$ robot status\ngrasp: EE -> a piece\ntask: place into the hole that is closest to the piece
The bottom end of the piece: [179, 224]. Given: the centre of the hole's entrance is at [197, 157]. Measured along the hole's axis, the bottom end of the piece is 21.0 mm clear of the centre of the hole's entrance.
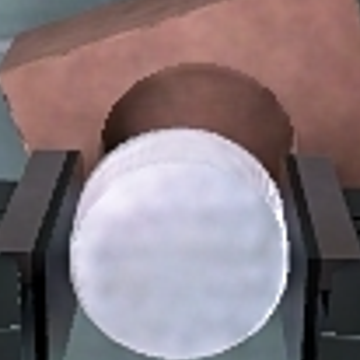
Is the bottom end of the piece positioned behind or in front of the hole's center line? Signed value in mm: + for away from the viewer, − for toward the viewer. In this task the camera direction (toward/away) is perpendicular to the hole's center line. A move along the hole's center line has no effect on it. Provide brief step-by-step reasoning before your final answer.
Leading end at [179, 224], hole at [197, 157]
Gap along the axis ≈ 21.0 mm
Pushed straight in, it lands at [181, 168]
Its miss has a component of 10.8 px away from the viewer
Scale that way ≈ 5.59 px/mm
Offset = 10.8 / 5.59 = 1.9 mm
=> +1.9
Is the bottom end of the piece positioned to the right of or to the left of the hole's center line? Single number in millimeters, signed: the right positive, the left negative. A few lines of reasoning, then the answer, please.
Leading end at [179, 224], hole at [197, 157]
Gap along the axis ≈ 21.0 mm
Pushed straight in, it lands at [181, 168]
Its miss has a component of 16.7 px to the left
Scale that way ≈ 6.07 px/mm
Offset = 16.7 / 6.07 = 2.8 mm
=> -2.8
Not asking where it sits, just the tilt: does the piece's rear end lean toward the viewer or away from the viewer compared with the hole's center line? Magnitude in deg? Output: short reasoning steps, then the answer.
If it were straight, the piece would be seen about 26° from end-on
It's seen about 24° from end-on
Its rear end leans 26 - 24 = 2° toward the viewer, so its leading end points away from the viewer
=> 2° toward
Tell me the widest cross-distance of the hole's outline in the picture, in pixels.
198
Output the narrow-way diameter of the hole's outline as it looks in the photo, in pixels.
181
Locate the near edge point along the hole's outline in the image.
[198, 62]
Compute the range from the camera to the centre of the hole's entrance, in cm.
17.9 cm
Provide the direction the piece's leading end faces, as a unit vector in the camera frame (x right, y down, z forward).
[0.00, -0.34, 0.94]
